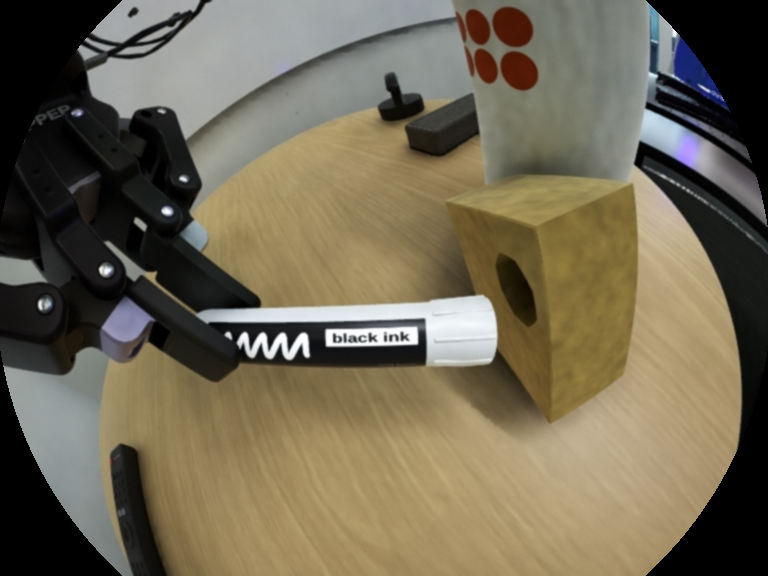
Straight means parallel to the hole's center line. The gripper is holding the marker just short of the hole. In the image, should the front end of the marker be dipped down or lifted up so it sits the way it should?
up
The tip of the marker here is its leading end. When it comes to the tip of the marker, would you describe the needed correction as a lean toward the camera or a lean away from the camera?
Toward
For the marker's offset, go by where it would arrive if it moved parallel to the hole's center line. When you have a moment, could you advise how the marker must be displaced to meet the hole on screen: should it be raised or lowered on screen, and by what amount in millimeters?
Raised, 6.8 mm
